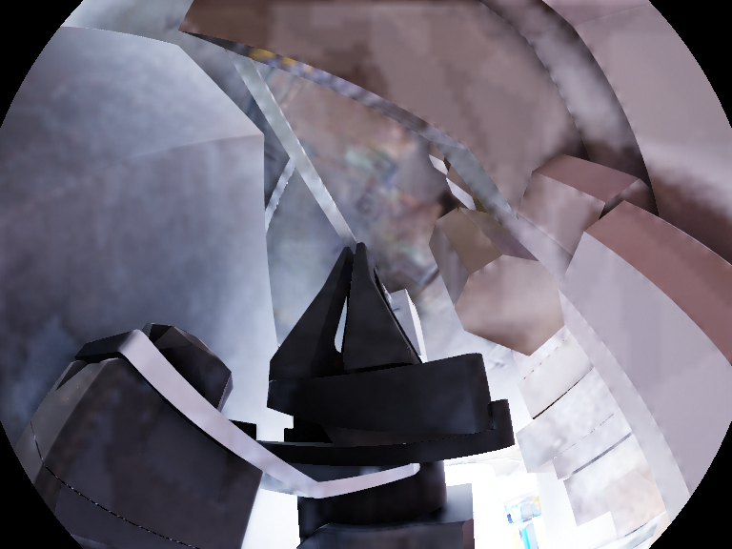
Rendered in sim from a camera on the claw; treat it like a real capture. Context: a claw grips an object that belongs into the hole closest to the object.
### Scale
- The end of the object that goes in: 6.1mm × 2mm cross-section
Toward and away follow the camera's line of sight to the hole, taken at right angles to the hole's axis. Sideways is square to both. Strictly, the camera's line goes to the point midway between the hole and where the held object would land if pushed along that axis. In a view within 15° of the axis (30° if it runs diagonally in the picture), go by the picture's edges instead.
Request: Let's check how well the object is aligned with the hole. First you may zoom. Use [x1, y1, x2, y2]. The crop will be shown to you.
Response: [340, 250, 440, 350]
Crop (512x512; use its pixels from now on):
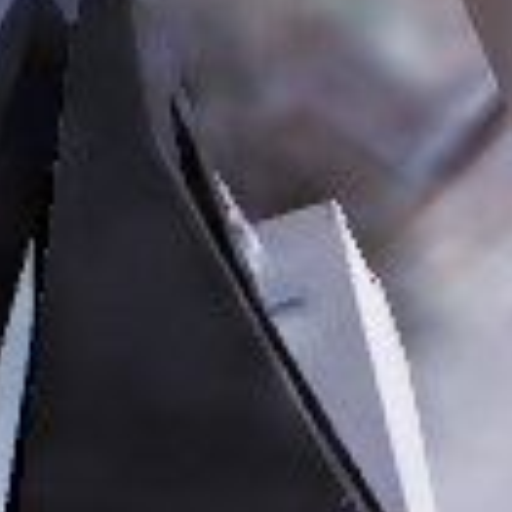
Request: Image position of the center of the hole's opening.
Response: (262, 293)
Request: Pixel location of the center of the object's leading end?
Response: (245, 267)
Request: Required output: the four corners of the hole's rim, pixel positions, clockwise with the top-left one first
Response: (216, 281), (299, 256), (310, 306), (225, 331)
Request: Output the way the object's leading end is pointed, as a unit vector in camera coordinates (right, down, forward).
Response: [0.35, 0.56, 0.75]
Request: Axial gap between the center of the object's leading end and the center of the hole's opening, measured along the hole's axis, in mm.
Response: 0.3 mm
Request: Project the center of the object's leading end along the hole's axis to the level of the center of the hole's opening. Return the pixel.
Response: (246, 268)
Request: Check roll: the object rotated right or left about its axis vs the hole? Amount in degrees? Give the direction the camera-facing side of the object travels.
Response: Unclear from this view: probably between 31 degrees left and 2 degrees left. A closer look or another angle would help.
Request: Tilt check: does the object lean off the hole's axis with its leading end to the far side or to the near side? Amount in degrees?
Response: Hard to tell from this view: somewhere between 26 degrees to the near side and 24 degrees to the far side. A closer look or another angle would help.
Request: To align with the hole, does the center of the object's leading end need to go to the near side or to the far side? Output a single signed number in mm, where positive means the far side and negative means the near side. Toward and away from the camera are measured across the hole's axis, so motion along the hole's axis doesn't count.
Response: -4.8
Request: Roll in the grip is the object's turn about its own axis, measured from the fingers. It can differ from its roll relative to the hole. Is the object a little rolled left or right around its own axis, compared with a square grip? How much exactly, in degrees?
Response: Unclear from this view: probably between 9 degrees left and 20 degrees right. A closer look or another angle would help.
